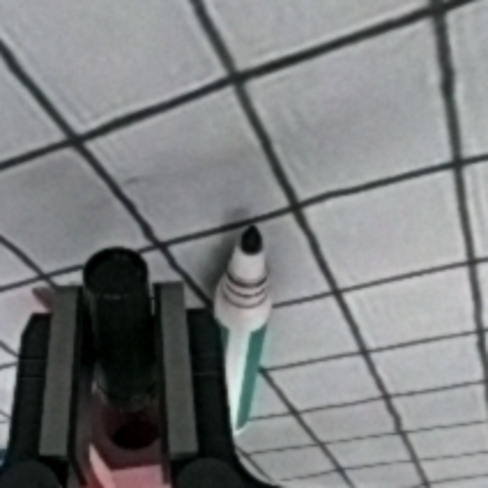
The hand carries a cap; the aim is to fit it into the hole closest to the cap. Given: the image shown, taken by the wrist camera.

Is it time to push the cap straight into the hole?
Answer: Not yet. Swing the cap's back end 7° toward the viewer, pivoting on its leading end. Shift the cap 2.7 mm toward the viewer. Then slide it straight in.

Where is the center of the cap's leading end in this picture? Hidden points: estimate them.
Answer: (128, 383)

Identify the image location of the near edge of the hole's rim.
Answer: (139, 449)

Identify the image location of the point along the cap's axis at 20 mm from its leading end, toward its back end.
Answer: (122, 337)

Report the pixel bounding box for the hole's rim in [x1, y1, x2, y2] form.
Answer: [101, 387, 165, 450]

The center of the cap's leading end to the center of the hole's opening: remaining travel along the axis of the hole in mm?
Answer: 16.5 mm

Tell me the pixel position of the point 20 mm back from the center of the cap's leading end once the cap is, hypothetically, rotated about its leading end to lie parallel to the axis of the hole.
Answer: (121, 347)

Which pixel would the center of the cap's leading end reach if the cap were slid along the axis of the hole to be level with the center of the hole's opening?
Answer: (132, 407)
